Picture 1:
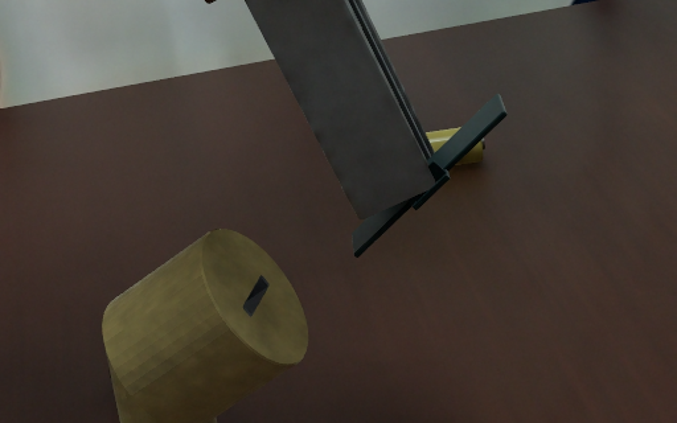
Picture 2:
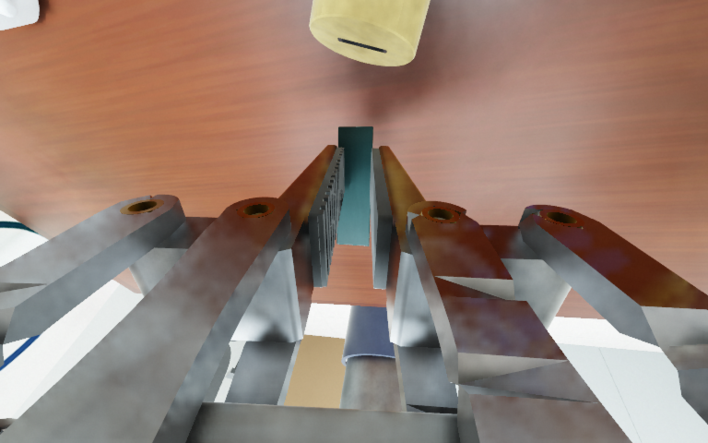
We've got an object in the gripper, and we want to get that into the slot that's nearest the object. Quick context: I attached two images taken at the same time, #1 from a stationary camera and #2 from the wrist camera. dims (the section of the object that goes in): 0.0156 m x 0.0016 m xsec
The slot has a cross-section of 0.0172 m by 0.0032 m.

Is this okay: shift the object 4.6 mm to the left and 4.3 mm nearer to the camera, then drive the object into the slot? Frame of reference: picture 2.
No. Swing the object's rear end 12 degrees to the left and 8 degrees further from the camera, pivoting on its leading end. Turn it 7 degrees clockwise, as seen from its rear end. Then make that move, and guide it straight in.
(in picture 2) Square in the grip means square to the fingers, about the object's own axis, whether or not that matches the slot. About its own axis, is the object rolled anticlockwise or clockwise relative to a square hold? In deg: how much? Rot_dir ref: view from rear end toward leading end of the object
anticlockwise, 8 degrees
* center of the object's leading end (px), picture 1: (354,245)
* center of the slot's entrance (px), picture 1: (256,295)
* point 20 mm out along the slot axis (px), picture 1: (312,257)
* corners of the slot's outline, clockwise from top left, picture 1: (260,276), (268,285), (251,314), (243,305)
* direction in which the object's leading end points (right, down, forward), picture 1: [-0.70, 0.68, 0.23]
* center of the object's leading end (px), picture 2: (355,126)
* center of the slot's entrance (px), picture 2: (362,45)
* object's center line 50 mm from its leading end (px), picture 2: (353,237)
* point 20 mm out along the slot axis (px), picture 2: (350,100)
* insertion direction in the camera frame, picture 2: [0.24, -0.93, -0.28]
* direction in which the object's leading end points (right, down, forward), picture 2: [0.02, -0.99, -0.17]
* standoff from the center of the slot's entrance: 29.1 mm
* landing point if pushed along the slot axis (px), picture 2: (372,52)
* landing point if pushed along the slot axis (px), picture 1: (271,301)
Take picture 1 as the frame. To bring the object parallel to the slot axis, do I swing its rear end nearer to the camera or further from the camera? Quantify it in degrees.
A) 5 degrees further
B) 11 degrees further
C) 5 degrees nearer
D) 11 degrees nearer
D
